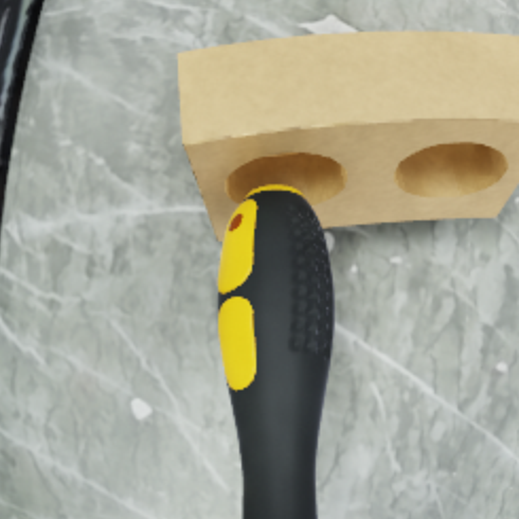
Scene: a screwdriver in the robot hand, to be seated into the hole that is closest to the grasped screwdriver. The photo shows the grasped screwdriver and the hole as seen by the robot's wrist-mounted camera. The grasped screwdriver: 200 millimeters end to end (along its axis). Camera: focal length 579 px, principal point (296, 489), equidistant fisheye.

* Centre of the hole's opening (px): (286, 183)
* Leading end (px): (274, 198)
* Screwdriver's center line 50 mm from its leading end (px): (276, 354)
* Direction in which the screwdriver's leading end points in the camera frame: [-0.02, -1.00, 0.09]
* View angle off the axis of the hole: 59°
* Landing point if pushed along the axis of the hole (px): (273, 187)
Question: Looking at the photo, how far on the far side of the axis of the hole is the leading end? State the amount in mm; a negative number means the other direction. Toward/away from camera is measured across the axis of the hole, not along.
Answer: 1.3
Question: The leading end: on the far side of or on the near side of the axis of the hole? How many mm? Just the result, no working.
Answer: Far side, 1.3 mm
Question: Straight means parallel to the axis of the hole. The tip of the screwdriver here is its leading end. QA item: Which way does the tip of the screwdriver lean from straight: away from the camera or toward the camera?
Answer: The tip leans 5° away from the camera.
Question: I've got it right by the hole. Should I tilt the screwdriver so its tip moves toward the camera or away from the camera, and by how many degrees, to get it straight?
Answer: Tip toward the camera, 5°
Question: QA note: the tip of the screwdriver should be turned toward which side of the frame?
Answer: Left
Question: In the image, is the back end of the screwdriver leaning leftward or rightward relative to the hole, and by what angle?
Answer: Leftward, 6°
